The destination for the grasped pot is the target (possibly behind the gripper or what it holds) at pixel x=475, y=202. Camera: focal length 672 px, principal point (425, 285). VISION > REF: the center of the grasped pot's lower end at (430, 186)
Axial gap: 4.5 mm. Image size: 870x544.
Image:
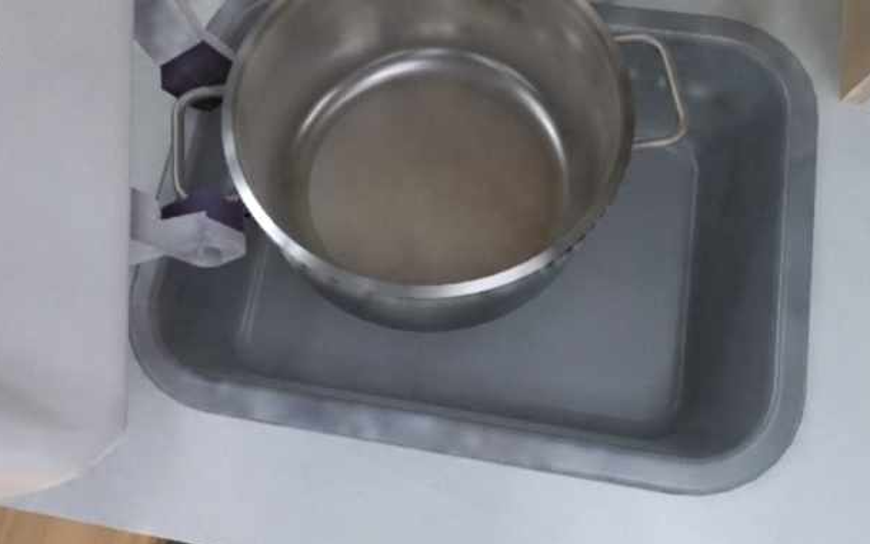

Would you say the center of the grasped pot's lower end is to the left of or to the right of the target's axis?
Left
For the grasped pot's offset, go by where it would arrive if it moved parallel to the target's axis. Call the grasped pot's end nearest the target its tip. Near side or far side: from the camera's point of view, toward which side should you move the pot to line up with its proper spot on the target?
Near side
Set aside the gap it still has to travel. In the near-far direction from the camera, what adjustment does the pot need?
Move it nearer the camera.
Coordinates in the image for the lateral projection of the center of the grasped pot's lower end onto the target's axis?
(475, 197)
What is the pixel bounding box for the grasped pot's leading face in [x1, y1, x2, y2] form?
[292, 69, 570, 321]
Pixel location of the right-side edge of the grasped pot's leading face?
(569, 181)
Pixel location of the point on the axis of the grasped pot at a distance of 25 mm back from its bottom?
(428, 153)
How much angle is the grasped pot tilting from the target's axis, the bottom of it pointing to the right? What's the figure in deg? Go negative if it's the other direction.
-2
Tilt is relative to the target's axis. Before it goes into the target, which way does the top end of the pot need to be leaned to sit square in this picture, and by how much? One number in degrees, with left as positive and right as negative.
2°
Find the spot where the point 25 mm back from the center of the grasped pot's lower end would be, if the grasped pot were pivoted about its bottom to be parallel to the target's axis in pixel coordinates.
(426, 158)
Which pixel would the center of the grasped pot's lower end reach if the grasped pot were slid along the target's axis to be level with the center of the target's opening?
(430, 191)
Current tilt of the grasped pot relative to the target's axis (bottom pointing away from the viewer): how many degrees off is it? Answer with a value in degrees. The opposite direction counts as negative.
-5
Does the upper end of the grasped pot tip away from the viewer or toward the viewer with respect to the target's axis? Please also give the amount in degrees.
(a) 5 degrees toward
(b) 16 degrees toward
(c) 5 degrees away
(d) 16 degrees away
c
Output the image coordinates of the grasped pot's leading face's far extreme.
(425, 69)
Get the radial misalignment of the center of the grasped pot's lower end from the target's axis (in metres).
0.0173
